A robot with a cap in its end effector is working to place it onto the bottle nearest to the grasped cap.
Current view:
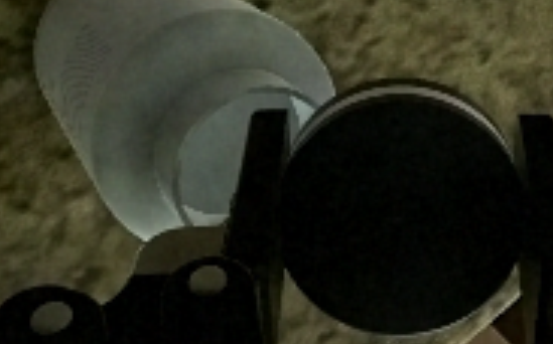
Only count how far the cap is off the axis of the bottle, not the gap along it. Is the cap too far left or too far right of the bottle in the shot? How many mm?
Right, 18 mm
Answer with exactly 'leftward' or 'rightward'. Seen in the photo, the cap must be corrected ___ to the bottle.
leftward
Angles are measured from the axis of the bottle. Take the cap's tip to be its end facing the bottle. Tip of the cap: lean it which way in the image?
Left
